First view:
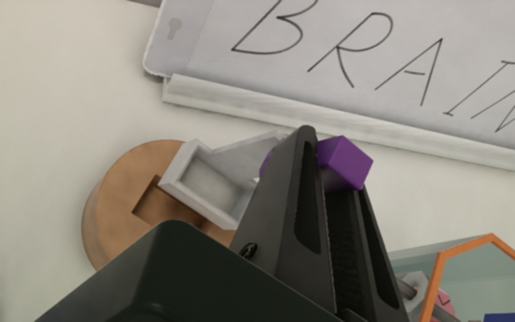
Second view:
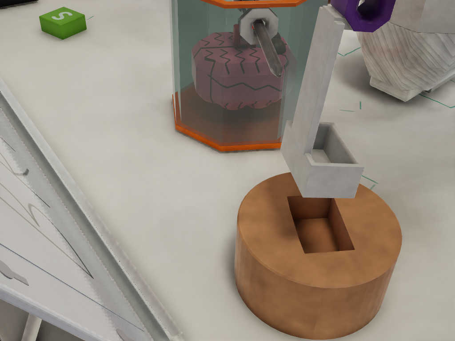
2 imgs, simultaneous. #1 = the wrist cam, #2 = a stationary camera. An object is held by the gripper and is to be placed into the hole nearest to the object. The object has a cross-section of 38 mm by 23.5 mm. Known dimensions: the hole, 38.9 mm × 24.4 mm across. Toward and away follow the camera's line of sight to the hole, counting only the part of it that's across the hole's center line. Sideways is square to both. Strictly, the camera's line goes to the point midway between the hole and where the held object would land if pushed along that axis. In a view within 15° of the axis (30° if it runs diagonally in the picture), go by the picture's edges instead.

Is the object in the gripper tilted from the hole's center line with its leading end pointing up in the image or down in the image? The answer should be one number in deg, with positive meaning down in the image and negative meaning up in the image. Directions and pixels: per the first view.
-9

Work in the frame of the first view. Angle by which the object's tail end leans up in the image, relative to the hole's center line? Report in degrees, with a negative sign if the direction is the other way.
-9

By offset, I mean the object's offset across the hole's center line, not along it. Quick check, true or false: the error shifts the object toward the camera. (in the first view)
False

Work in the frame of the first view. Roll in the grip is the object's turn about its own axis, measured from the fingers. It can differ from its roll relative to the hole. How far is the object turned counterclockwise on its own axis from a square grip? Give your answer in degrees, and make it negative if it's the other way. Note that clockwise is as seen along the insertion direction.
-1
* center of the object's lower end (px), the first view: (203, 186)
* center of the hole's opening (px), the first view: (176, 213)
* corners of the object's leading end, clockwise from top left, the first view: (183, 143), (246, 188), (224, 229), (156, 185)
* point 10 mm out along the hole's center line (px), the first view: (182, 209)
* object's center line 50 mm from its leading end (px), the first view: (256, 178)
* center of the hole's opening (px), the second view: (318, 221)
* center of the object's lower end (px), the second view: (315, 173)
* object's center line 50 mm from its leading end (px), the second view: (343, 67)
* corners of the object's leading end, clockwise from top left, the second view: (279, 150), (325, 151), (354, 198), (302, 197)
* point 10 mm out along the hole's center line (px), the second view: (321, 206)
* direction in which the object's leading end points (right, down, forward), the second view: [-0.14, 0.84, 0.53]
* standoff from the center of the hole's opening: 32.4 mm
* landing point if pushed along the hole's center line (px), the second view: (306, 224)
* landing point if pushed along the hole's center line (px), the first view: (180, 201)
